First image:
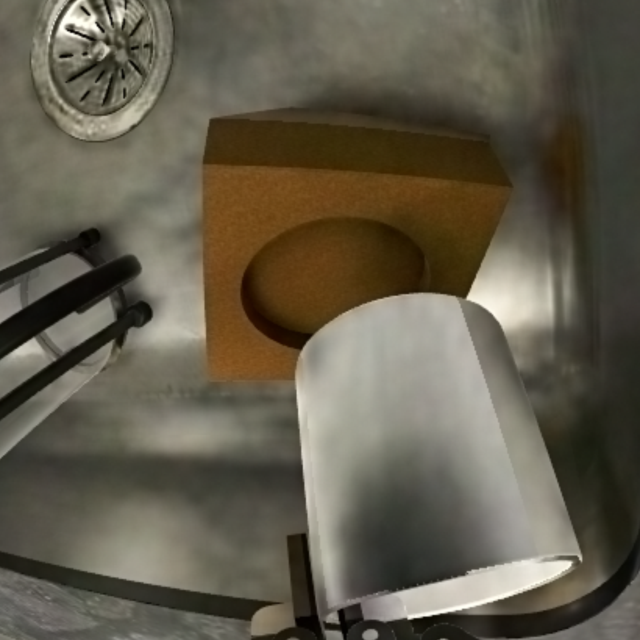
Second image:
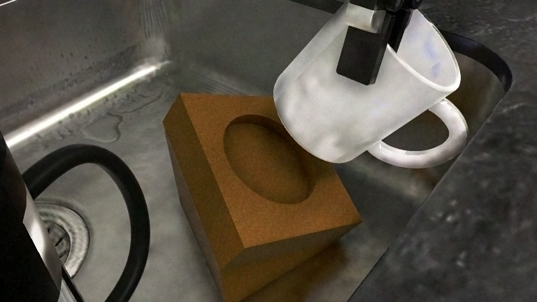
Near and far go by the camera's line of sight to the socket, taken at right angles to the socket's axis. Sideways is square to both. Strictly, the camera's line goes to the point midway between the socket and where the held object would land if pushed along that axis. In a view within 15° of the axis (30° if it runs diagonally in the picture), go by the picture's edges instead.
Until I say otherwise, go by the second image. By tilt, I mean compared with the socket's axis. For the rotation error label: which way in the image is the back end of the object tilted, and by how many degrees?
Right, 5°
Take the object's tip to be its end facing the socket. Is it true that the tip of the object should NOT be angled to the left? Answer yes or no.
yes
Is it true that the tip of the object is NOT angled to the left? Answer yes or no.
no
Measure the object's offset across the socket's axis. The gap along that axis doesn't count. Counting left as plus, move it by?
4 mm
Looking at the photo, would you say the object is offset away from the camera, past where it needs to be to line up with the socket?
Yes
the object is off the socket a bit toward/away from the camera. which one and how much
away, 19 mm
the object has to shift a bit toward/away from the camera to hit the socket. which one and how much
toward, 19 mm
